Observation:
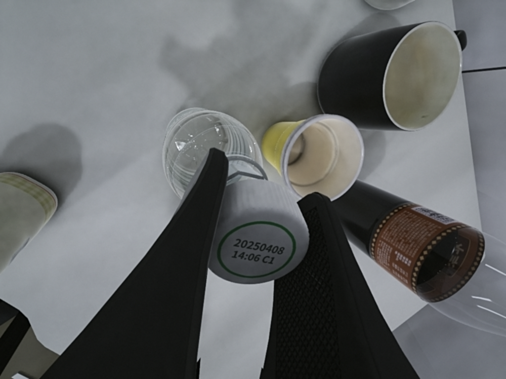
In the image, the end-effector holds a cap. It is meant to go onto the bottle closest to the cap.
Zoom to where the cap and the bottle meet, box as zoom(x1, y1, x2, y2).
zoom(170, 100, 350, 280)
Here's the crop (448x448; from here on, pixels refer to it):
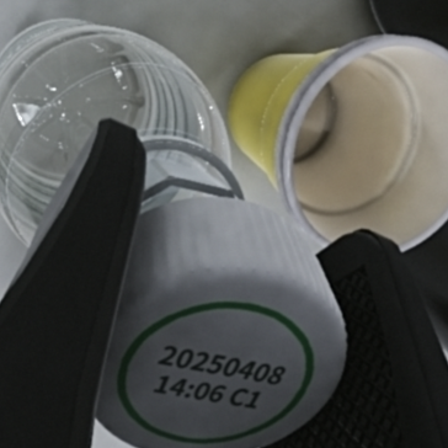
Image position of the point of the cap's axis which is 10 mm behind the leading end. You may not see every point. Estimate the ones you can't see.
(212, 351)
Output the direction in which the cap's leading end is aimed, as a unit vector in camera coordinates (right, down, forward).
[-0.12, -0.54, 0.84]
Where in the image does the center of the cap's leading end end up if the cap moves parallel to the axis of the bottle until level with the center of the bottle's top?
(176, 259)
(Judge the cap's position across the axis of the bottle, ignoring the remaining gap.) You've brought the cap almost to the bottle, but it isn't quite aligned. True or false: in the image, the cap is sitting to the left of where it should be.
True
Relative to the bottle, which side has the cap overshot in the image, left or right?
Left
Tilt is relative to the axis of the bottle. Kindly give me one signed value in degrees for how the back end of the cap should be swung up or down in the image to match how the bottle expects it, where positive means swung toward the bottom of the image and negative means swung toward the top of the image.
-13°
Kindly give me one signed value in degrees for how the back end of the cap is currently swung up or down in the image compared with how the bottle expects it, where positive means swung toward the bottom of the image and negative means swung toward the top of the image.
+13°
